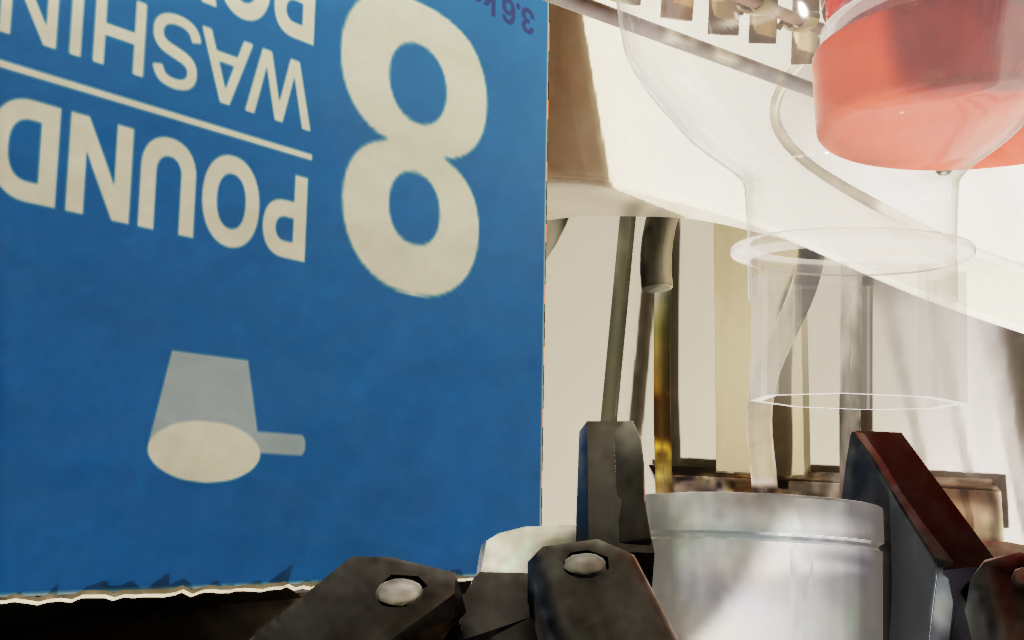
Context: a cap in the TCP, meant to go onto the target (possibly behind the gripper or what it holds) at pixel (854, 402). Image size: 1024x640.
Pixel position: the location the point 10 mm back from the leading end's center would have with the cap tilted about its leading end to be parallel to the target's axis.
(753, 585)
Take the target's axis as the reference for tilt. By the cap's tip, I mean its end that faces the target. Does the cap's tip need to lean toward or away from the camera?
It needs to lean toward the camera.
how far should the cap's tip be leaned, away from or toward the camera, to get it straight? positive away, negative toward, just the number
-5°
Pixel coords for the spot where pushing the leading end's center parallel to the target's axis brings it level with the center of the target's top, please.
(755, 398)
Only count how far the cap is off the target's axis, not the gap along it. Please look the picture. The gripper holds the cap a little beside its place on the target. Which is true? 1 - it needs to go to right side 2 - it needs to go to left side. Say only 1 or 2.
1
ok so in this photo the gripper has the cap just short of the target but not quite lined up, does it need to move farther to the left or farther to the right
farther to the right
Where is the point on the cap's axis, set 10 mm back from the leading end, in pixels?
(753, 585)
